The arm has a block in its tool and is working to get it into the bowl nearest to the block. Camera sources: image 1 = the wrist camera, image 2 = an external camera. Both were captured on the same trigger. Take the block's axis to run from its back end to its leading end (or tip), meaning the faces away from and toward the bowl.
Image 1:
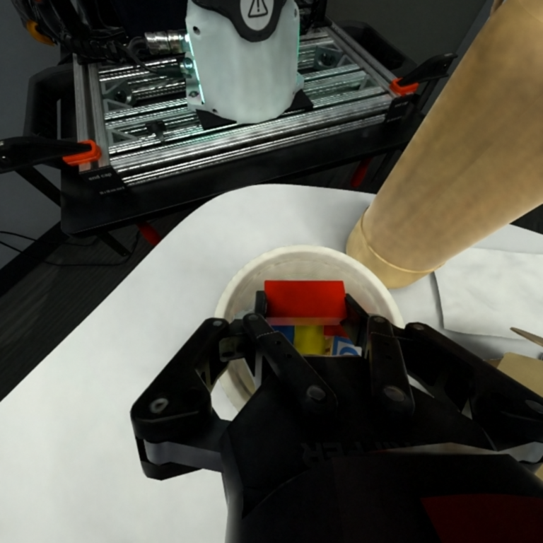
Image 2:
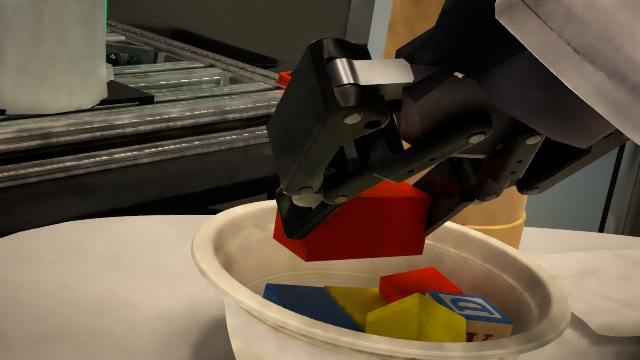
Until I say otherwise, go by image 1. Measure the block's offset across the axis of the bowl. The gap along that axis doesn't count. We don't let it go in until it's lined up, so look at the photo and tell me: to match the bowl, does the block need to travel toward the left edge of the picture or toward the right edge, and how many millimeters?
Toward the right edge, 7.2 mm
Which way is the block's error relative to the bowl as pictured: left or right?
Left
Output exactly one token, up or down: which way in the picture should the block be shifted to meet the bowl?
down
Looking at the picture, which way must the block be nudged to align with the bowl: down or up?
Down
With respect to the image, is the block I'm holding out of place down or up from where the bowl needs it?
up
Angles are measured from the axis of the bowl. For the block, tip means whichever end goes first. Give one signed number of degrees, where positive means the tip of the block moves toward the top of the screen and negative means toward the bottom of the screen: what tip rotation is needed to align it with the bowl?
2
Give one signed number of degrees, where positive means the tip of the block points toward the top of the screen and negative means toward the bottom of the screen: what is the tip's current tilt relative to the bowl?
-2
